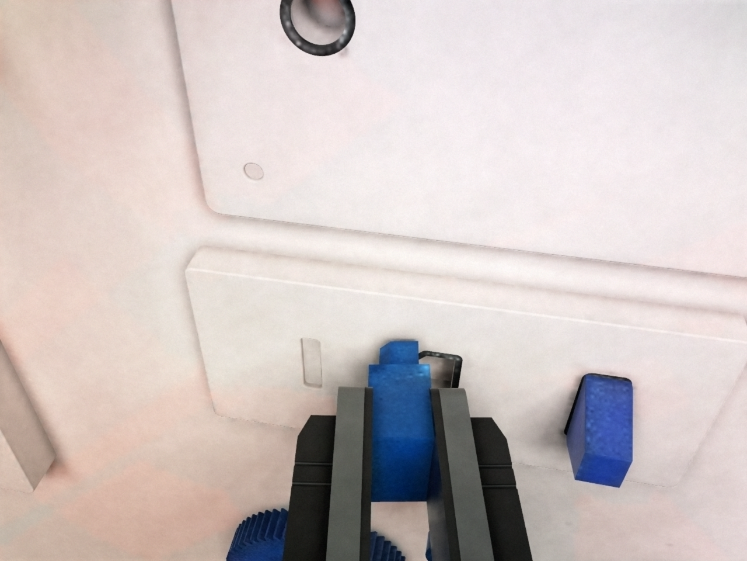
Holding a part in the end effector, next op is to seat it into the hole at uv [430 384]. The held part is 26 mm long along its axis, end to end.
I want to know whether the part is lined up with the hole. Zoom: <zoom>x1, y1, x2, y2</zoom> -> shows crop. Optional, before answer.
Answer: <zoom>220, 230, 500, 510</zoom>
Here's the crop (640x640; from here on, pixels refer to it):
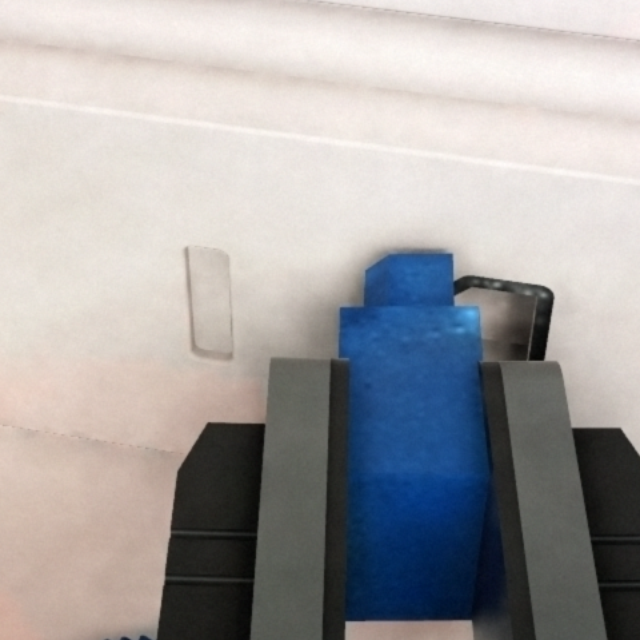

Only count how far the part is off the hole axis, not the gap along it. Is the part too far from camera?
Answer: No

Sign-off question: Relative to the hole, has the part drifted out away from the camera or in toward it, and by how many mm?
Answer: In toward the camera, 6.5 mm

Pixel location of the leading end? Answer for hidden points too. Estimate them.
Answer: (405, 314)

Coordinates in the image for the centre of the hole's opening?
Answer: (480, 352)

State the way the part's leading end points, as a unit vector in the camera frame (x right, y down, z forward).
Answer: [0.00, -0.65, 0.76]

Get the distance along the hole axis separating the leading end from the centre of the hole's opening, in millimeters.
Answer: 2.6

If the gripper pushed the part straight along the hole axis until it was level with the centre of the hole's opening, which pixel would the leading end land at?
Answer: (409, 294)
